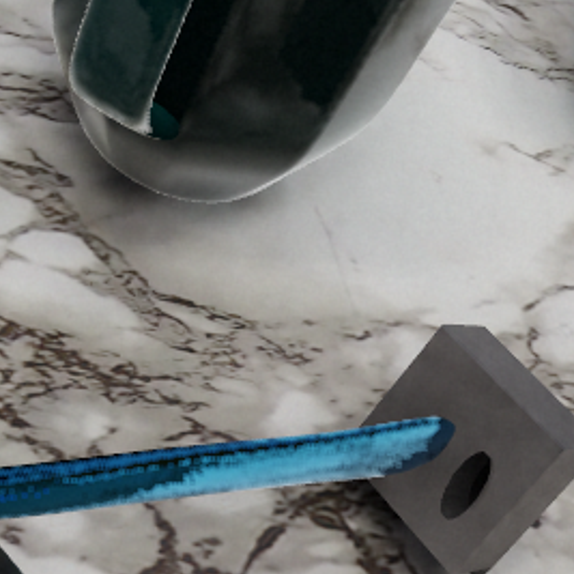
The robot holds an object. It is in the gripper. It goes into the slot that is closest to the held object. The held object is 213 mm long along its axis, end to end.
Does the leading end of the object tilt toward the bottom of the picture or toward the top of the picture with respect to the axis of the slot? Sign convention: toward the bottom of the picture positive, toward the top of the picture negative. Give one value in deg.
-1
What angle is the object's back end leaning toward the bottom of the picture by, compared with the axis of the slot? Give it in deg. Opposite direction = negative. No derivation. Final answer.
1
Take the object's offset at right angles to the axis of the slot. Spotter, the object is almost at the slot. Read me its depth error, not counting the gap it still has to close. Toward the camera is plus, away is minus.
+6 mm
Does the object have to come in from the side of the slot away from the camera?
No
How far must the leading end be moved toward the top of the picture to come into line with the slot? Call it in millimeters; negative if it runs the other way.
-8
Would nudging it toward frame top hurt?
Yes
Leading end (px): (446, 440)
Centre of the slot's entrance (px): (465, 485)
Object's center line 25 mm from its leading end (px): (369, 449)
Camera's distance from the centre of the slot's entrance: 25.6 cm
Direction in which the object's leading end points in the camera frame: [0.64, 0.03, 0.76]
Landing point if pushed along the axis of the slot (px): (487, 437)
